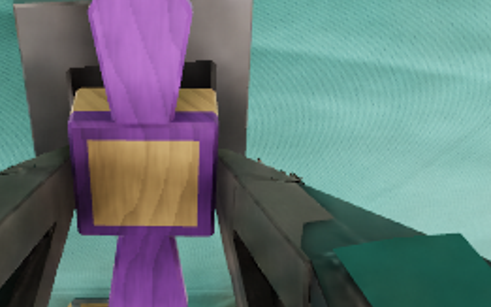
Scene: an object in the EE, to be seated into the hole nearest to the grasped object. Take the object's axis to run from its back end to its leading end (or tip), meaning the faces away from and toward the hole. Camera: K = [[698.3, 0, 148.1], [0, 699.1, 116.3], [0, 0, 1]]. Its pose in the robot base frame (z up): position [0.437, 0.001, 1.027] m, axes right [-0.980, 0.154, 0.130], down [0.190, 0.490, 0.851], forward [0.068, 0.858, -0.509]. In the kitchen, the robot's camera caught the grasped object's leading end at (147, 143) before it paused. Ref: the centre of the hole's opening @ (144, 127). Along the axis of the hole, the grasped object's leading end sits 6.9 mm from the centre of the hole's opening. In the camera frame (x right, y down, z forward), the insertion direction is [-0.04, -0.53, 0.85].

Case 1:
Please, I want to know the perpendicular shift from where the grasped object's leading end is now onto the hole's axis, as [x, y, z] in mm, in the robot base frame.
[0.4, -0.1, -0.1]

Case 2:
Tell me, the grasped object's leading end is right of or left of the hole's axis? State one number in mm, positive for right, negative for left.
0.4

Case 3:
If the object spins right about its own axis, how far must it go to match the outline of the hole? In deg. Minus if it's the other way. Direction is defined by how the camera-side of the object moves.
-1.0
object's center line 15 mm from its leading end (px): (144, 182)
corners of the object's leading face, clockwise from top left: (76, 85), (216, 86), (211, 196), (85, 194)
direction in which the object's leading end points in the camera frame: [0.04, -0.54, 0.84]
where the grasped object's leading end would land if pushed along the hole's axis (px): (145, 127)
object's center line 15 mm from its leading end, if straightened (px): (149, 181)
